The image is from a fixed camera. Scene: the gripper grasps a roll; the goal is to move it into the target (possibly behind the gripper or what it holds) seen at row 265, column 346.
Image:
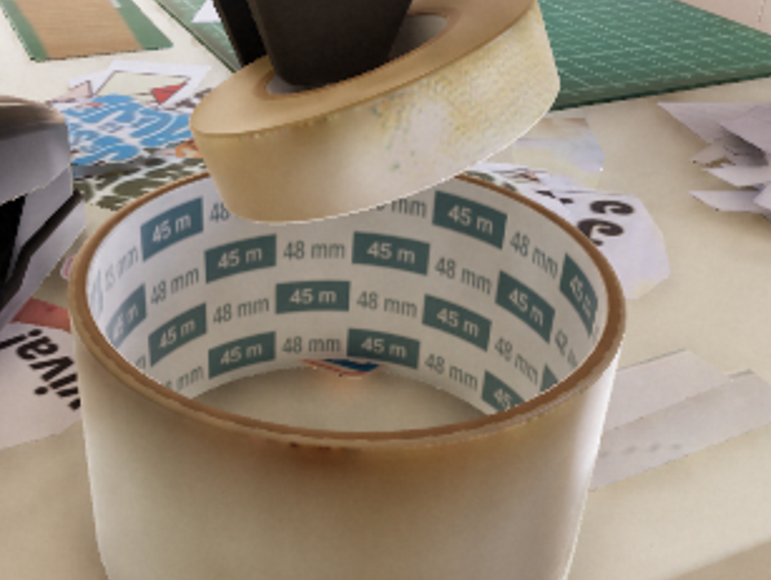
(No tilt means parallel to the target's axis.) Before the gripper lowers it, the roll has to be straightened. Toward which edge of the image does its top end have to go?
Right
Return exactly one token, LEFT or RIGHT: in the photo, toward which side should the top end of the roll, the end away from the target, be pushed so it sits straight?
RIGHT
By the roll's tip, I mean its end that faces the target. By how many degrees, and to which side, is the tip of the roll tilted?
23° to the right
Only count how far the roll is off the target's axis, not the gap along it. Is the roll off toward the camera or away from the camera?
toward the camera
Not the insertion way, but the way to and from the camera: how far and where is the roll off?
3 mm too close to the camera
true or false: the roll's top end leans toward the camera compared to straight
false
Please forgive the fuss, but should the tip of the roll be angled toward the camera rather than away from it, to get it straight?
No
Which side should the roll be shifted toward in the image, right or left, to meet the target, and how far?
Left, 4 mm
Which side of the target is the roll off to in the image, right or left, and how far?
Right, 4 mm
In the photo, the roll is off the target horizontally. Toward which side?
The right side
